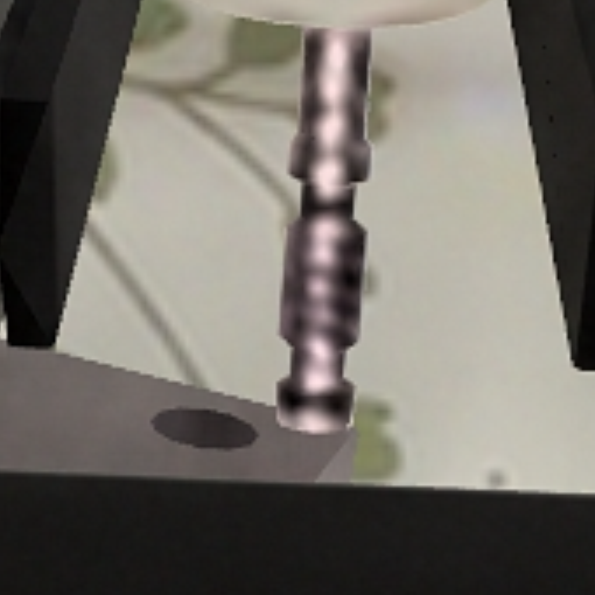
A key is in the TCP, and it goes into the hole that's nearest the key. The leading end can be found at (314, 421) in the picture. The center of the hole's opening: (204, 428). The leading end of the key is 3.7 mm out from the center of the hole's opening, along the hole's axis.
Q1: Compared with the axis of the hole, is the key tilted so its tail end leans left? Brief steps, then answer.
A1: Leading end at (314, 421)
20 mm back along its center line: (330, 118)
If it were straight, that would be at (364, 125)
The difference has a component of 34.2 px left
At about 15.81 px/mm, that's 34.2 / 15.81 = 2.2 mm
Its tail end leans asin(2.2 / 20) = 6° that way, so its leading end points right
So: Yes
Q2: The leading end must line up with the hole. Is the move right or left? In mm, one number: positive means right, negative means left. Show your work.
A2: Leading end at (314, 421), hole at (204, 428)
Gap along the axis ≈ 3.7 mm
Pushed straight in, it lands at (305, 474)
Its miss has a component of 107.1 px right
Scale that way ≈ 14.96 px/mm
Offset = 107.1 / 14.96 = 7.2 mm
So: -7.2
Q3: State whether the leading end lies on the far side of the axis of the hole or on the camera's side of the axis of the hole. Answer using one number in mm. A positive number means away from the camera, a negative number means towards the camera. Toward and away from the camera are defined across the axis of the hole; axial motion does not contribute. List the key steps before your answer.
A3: Leading end at (314, 421), hole at (204, 428)
Gap along the axis ≈ 3.7 mm
Pushed straight in, it lands at (305, 474)
Its miss has a component of 29.3 px towards the camera
Scale that way ≈ 5.63 px/mm
Offset = 29.3 / 5.63 = 5.2 mm
So: -5.2
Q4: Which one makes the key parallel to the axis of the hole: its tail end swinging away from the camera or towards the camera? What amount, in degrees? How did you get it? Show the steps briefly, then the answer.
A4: If it were straight, the key would be seen about 69° from end-on
It's seen about 73° from end-on
Its tail end leans 73 - 69 = 4° away from the camera, so its leading end points towards the camera
So: 4° towards
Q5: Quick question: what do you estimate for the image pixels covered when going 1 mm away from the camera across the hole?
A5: 5.4
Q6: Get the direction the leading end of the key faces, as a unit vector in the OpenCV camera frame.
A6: [-0.05, 0.99, 0.16]
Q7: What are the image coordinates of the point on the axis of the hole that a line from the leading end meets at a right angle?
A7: (212, 377)
